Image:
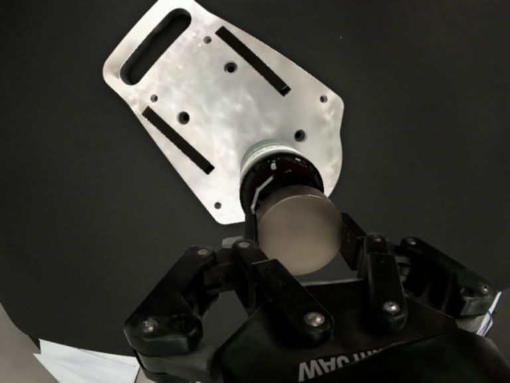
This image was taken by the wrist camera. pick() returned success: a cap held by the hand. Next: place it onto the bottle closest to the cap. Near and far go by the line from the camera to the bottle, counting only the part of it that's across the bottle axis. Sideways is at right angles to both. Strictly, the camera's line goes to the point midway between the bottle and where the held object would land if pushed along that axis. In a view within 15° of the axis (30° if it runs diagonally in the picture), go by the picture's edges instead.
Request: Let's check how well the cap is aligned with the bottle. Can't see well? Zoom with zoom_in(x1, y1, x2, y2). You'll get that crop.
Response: zoom_in(230, 140, 400, 310)
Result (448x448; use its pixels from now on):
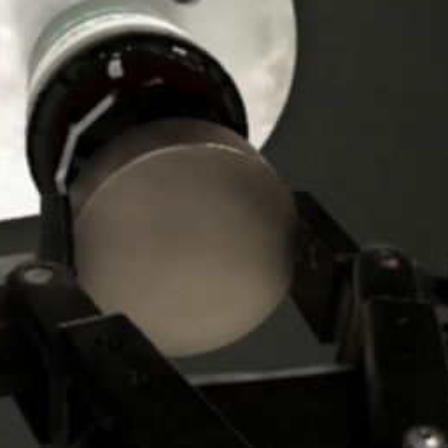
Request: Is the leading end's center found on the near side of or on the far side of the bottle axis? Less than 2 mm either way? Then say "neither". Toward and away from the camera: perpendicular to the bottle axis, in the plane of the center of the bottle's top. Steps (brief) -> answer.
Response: Leading end at (173, 224), bottle at (156, 180)
Gap along the axis ≈ 2.9 mm
Pushed straight on, it lands at (171, 219)
Its miss has a component of 41.9 px to the far side
Scale that way ≈ 3.69 px/mm
Offset = 41.9 / 3.69 = 11.4 mm
Final answer: far side
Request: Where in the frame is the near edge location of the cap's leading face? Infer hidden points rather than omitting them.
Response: (130, 128)
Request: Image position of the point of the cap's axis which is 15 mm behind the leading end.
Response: (184, 254)
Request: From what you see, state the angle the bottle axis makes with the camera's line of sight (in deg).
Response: 24 degrees
